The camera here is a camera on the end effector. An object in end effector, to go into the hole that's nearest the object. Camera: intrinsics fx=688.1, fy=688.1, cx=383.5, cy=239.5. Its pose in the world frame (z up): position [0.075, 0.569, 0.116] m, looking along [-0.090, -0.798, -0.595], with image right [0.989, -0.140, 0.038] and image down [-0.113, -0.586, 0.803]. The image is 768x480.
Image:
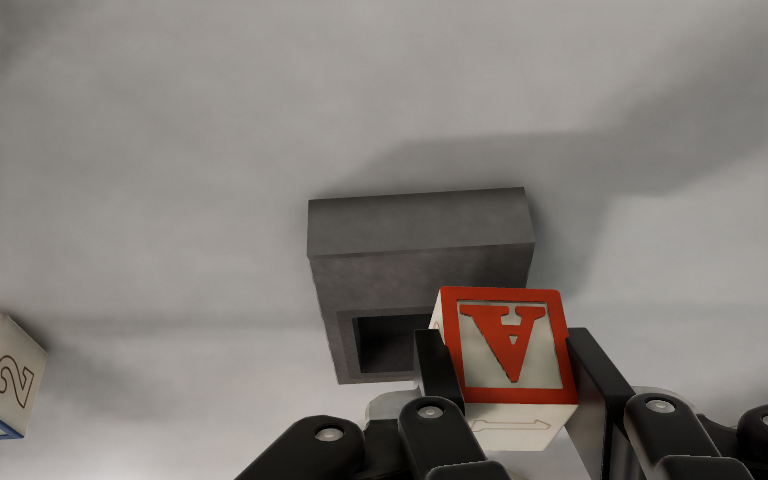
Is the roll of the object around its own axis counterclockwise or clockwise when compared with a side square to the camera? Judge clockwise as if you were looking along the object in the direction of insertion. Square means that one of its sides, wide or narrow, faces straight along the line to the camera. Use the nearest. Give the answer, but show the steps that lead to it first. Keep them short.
Across its leading end, its midline runs from (430, 316) to (543, 318)
Square to the camera, that would run from (430, 323) to (545, 310)
So it's rolled about 16° clockwise
Answer: clockwise
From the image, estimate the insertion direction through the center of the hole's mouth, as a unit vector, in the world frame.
[0.00, 0.00, -1.00]
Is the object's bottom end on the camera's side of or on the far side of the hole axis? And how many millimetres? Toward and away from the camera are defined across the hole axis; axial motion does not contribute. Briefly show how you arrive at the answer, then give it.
Leading end at (487, 317), hole at (415, 344)
Gap along the axis ≈ 7.9 mm
Pushed straight in, it lands at (483, 291)
Its miss has a component of 45.7 px towards the camera
Scale that way ≈ 1.75 px/mm
Offset = 45.7 / 1.75 = 26.1 mm
Answer: camera's side, 26.1 mm
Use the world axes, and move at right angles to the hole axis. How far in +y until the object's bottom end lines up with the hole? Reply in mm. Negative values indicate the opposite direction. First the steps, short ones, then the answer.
Move right ≈ -20.7 mm, along [1.00, -0.01, 0.00]
Move away from the camera ≈ 26.1 mm, along [-0.01, -1.00, 0.00]
y: -20.7 × -0.01 + 26.1 × -1.0 = -25.9 mm
Answer: -25.9
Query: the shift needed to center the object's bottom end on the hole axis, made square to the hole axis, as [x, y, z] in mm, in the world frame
[-21.0, -25.8, 0.0]
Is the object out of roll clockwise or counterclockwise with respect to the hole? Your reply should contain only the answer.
clockwise
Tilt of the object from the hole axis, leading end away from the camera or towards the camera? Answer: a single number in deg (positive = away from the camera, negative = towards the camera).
0
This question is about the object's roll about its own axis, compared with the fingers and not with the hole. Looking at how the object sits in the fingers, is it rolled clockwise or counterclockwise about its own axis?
clockwise
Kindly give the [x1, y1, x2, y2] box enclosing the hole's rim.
[351, 310, 478, 373]
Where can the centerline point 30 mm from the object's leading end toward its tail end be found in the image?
(502, 428)
